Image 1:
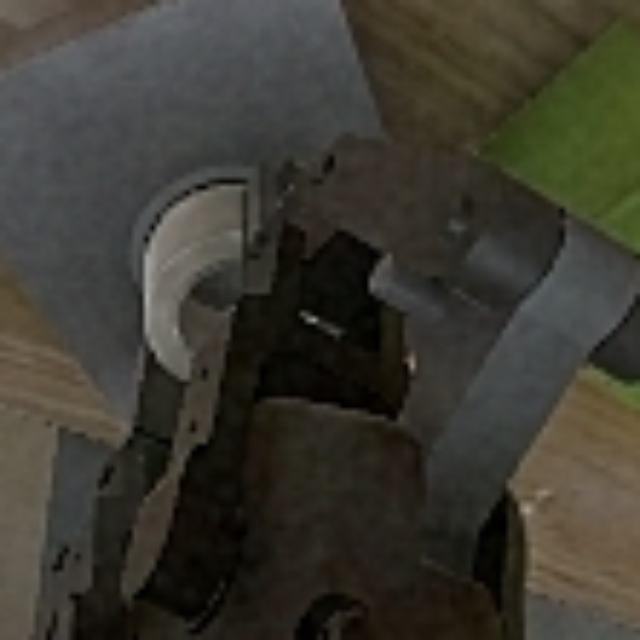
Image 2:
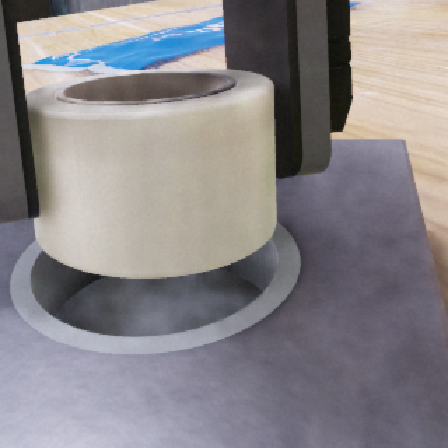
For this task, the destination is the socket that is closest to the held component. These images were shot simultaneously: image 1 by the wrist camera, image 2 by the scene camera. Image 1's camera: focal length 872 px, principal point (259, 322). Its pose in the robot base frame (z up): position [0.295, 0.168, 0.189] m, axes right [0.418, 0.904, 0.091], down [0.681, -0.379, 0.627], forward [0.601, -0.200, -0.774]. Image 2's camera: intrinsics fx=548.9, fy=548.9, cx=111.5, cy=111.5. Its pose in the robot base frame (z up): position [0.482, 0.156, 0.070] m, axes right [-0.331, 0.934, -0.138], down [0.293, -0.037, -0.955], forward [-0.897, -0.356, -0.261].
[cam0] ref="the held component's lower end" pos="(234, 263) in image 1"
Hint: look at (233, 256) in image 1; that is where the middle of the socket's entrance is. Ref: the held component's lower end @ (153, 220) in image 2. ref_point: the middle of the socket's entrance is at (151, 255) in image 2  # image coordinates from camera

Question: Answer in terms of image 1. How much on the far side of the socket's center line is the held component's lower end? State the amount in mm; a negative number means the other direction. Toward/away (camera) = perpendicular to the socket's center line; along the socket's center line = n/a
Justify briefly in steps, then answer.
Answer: Image 1: leading end at (234, 263), socket at (233, 256)
Image 2: leading end at (153, 220), socket at (151, 255)
Let g be the gap along the axis, d the offset away from image 1's camera, and s the offset to the right in image 1
s ≈ 0.0 mm
In image 1 it looks 1.7 mm out along the axis: 0.57 g + 0.82 d = 1.7
In image 2 it looks 5.6 mm out along the axis: 0.86 g - 0.39 d - 0.32 s = 5.6
Solving: g = 5.7 mm, d = -1.9 mm
So: -1.9
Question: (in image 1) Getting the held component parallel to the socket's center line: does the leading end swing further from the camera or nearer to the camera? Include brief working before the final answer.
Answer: If it were straight, the held component would be seen about 35° from end-on
It's seen about 30° from end-on
Its tail end leans 35 - 30 = 5° nearer to the camera, so its leading end points further from the camera
So: Nearer
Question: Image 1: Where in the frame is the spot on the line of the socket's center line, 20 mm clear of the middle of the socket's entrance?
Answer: (239, 308)
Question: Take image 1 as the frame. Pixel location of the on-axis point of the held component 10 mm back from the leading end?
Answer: (237, 286)
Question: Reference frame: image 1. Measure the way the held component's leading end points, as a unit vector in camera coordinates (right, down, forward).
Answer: [-0.09, -0.56, 0.82]
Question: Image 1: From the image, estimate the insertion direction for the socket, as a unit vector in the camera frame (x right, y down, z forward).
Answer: [-0.09, -0.63, 0.77]
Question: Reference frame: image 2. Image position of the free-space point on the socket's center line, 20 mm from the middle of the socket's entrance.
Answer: (136, 143)
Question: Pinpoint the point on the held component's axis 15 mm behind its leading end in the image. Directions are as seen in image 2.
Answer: (147, 134)
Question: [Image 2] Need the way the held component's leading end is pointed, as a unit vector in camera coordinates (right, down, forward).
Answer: [0.08, 0.98, 0.20]
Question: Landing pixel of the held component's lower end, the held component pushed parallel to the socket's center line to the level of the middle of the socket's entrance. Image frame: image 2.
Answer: (157, 250)
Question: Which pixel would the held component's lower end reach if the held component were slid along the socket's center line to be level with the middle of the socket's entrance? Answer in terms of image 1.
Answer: (232, 249)
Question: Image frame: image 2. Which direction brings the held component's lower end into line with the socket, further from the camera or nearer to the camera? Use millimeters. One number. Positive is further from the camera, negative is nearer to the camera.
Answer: -1.5
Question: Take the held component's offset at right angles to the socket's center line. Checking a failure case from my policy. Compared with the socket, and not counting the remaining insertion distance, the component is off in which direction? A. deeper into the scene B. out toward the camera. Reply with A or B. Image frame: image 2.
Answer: A
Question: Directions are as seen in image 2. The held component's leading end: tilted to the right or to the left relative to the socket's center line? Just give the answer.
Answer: Left
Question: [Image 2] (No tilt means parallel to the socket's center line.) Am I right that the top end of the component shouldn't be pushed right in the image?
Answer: Yes
